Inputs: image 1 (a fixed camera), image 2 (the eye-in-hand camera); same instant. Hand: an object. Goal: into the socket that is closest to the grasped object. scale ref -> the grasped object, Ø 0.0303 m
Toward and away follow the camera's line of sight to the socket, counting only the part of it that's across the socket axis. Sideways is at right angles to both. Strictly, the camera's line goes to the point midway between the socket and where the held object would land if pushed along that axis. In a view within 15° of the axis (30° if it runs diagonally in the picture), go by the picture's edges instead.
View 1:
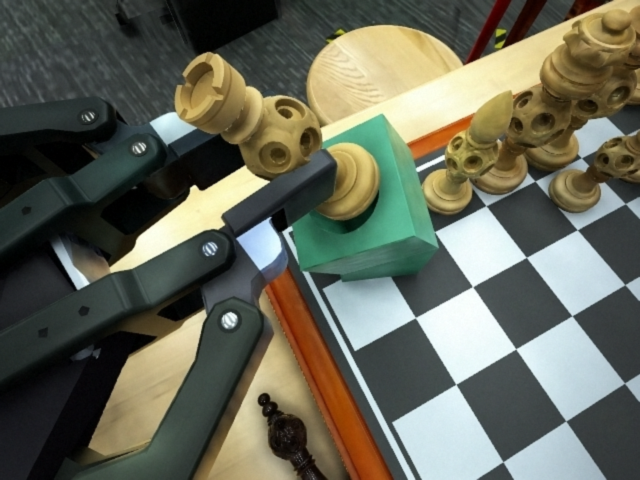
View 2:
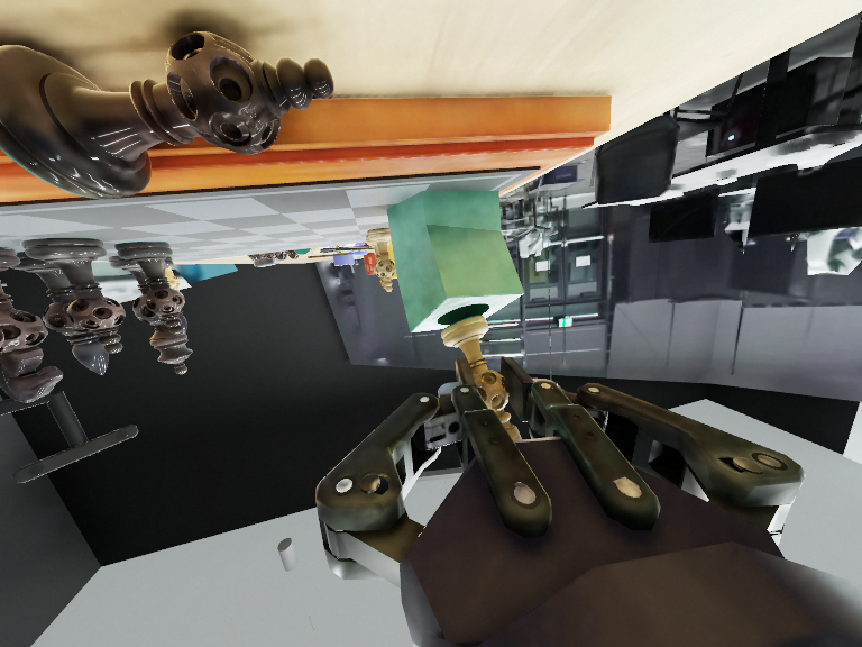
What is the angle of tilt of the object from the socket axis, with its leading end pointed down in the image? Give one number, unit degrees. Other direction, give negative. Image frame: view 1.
2
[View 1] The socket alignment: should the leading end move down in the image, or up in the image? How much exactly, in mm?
Down, 4.6 mm
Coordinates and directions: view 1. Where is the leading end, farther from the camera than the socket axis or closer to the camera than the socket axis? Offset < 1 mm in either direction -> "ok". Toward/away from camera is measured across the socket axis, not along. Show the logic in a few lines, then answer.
View 1: leading end at [347, 185], socket at [340, 194]
View 2: leading end at [462, 324], socket at [463, 314]
Let g be the gap along the axis, d the offset away from view 1's camera, and s the offset downward in view 1
s ≈ -4.6 mm
In view 1 it looks -0.5 mm out along the axis: 0.5 g + 0.87 d + 0.03 s = -0.5
In view 2 it looks 5.5 mm out along the axis: 0.96 g - 0.03 d - 0.27 s = 5.5
Solving: g = 4.3 mm, d = -2.9 mm
So: Closer
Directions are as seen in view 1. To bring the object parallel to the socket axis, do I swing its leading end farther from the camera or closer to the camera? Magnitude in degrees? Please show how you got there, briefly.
Leading end at [347, 185]
50 mm back along its center line: [267, 130]
If it were straight, that would be at [272, 139]
The difference has a component of 9.2 px farther from the camera
At about 2.58 px/mm, that's 9.2 / 2.58 = 3.6 mm
Its back end leans asin(3.6 / 50) = 4° that way, so its leading end points closer to the camera
So: Farther, 4 degrees
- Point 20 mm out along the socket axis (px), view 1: [317, 181]
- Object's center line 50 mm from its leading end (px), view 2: [491, 401]
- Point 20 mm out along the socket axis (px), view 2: [472, 345]
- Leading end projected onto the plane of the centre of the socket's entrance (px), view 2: [460, 318]
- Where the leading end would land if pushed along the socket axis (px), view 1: [351, 187]
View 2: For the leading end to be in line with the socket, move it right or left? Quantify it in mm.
Right, 2.4 mm
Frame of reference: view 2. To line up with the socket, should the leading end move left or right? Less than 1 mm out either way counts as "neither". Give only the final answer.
Right
